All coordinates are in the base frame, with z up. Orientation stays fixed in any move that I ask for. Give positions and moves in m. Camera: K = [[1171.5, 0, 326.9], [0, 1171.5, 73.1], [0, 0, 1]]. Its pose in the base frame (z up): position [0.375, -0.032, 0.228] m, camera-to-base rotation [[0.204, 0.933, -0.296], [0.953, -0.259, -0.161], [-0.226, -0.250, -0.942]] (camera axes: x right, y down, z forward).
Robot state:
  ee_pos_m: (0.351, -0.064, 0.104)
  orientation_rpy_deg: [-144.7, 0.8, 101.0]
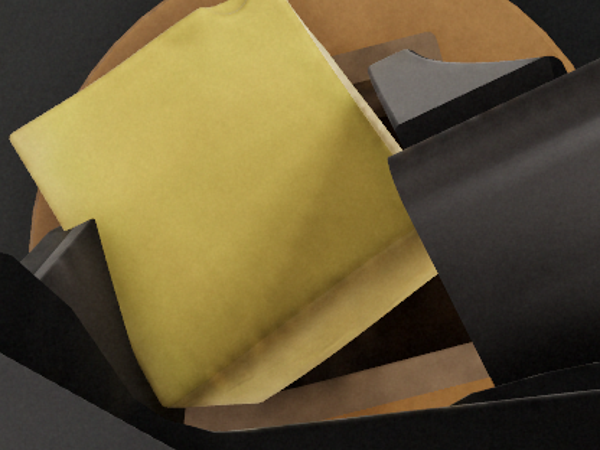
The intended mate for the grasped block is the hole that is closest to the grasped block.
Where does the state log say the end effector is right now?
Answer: (0.351, -0.064, 0.104)
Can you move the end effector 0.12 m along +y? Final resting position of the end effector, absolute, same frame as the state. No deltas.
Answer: (0.351, 0.056, 0.104)
